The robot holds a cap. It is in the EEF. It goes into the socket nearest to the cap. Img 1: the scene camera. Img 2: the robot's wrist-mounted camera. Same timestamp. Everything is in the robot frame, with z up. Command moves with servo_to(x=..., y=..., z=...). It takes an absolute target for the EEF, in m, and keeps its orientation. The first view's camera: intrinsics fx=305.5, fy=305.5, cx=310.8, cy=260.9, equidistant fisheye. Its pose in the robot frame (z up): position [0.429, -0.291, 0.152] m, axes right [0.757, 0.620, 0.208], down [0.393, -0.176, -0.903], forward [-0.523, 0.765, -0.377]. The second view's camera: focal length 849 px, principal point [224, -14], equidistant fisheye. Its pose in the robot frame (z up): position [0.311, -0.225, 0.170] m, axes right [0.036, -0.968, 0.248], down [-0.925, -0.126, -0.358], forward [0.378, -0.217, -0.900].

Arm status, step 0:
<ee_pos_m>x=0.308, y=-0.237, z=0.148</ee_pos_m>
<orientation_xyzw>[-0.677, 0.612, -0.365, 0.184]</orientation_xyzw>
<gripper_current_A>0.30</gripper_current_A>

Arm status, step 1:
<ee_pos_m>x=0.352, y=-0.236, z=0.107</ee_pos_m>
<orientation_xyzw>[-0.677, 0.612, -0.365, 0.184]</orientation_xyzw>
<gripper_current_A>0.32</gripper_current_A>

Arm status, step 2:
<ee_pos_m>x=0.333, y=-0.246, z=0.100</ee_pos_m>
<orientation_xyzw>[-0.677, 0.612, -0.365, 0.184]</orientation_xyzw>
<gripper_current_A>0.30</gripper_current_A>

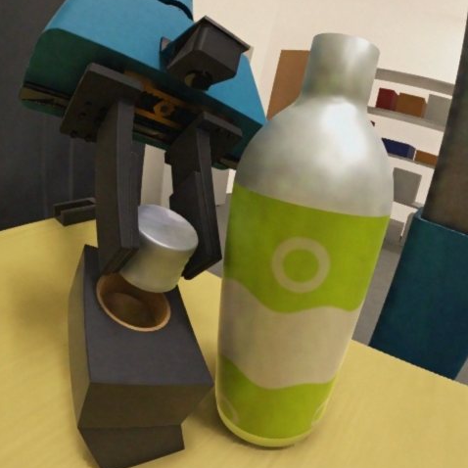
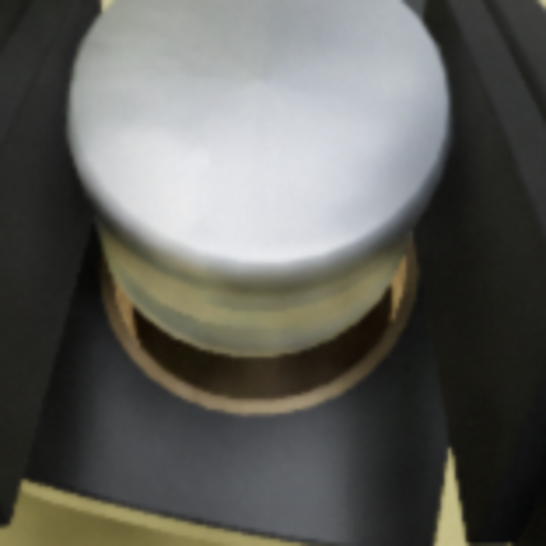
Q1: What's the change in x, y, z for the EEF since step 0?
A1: x=0.025, y=-0.009, z=-0.048
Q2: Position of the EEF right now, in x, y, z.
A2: x=0.333, y=-0.246, z=0.100
